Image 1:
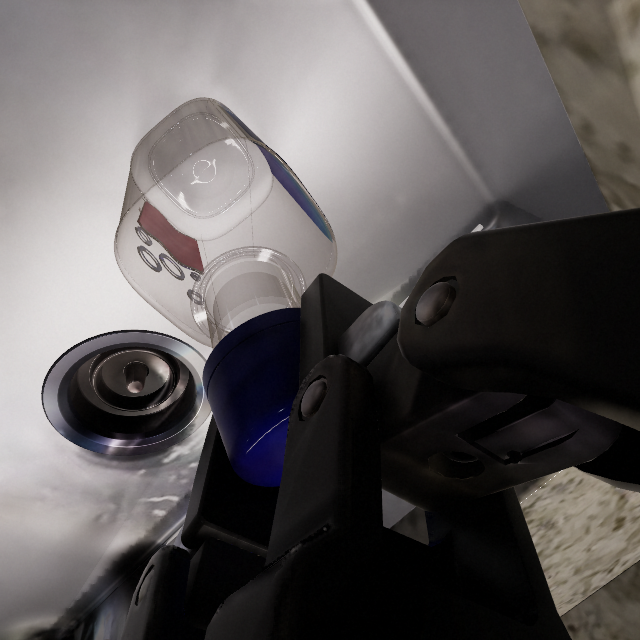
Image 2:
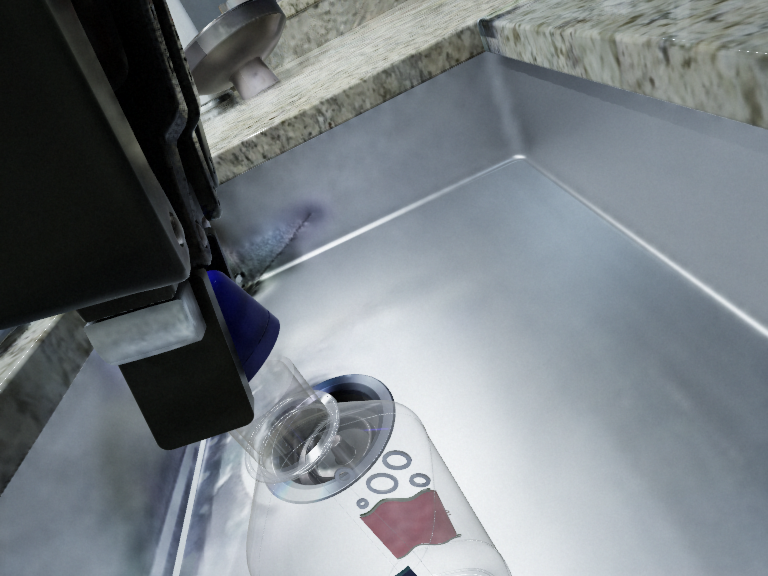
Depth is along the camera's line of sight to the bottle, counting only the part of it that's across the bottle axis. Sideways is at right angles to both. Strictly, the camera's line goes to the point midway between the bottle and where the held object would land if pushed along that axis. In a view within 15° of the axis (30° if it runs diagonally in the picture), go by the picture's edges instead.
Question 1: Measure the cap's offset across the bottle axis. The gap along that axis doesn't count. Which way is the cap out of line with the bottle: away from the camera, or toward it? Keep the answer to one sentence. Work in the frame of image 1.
It is out of line toward the camera.

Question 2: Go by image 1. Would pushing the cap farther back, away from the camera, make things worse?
No

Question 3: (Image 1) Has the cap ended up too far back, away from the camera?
No

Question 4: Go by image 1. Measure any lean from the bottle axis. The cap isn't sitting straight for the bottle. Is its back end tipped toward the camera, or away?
Away

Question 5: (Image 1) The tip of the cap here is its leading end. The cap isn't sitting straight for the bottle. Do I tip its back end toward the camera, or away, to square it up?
Toward

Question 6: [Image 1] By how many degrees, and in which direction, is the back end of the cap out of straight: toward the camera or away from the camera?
14°, away from the camera

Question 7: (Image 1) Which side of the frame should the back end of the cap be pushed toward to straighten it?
Left

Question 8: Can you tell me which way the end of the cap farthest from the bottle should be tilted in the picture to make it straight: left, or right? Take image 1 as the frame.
Left

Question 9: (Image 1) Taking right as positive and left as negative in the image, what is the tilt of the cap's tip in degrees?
-5°
